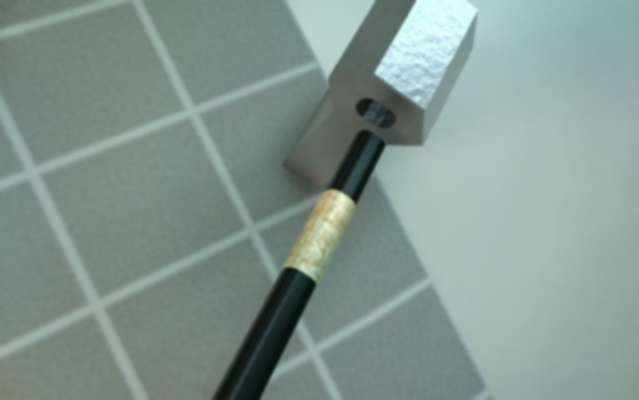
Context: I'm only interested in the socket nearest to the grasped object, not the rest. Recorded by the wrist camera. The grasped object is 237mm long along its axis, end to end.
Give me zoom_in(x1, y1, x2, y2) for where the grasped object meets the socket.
zoom_in(270, 90, 470, 290)
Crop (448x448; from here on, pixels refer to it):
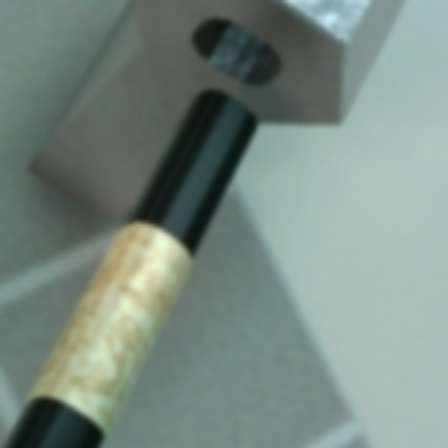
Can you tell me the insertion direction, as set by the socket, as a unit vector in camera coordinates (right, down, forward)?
[0.46, -0.81, 0.38]
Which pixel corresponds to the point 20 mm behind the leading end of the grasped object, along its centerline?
(149, 259)
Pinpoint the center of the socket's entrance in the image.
(236, 52)
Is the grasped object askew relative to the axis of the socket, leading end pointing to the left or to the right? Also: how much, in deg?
left, 1°
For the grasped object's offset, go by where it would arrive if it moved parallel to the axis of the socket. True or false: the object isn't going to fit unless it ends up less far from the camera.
True
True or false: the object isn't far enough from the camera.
False
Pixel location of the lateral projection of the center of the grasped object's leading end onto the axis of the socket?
(211, 97)
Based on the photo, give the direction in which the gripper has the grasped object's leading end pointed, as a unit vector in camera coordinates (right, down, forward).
[0.40, -0.74, 0.53]
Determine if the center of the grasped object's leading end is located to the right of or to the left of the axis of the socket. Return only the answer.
right
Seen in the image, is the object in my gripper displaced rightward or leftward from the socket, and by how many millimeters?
Rightward, 2.0 mm
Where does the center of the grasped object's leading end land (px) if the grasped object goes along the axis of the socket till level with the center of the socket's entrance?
(249, 68)
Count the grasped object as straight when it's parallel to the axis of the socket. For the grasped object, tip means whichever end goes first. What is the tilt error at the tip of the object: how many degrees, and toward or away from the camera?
10° away from the camera
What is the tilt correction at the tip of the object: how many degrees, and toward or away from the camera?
10° toward the camera
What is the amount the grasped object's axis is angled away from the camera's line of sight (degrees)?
51°
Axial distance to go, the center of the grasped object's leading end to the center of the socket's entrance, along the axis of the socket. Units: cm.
0.60 cm
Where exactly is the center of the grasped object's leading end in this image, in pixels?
(224, 113)
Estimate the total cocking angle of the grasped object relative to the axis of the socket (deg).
10°
